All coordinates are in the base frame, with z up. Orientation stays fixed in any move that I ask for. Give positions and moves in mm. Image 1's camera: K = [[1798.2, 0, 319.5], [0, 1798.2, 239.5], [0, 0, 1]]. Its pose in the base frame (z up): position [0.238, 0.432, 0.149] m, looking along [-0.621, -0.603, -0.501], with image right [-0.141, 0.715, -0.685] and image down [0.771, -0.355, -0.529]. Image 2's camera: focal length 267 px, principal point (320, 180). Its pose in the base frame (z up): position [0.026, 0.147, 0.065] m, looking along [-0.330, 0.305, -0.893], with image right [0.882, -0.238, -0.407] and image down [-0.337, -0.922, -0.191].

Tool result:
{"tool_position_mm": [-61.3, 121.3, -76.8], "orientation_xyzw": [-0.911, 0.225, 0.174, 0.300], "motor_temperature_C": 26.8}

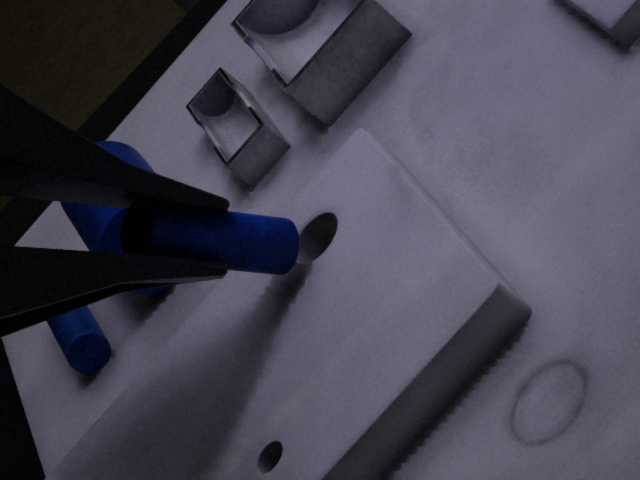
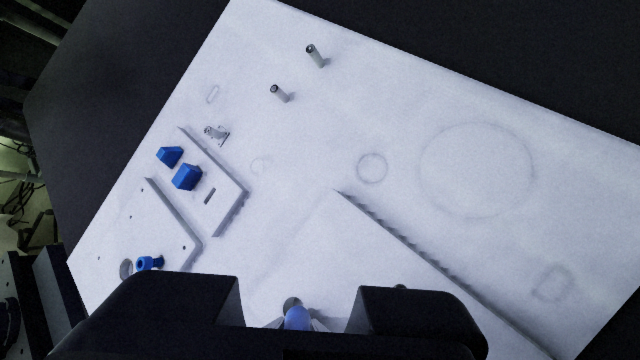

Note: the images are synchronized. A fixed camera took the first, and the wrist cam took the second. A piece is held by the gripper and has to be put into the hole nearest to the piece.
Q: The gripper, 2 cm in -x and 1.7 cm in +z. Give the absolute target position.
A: [-81.3, 121.3, -59.8]
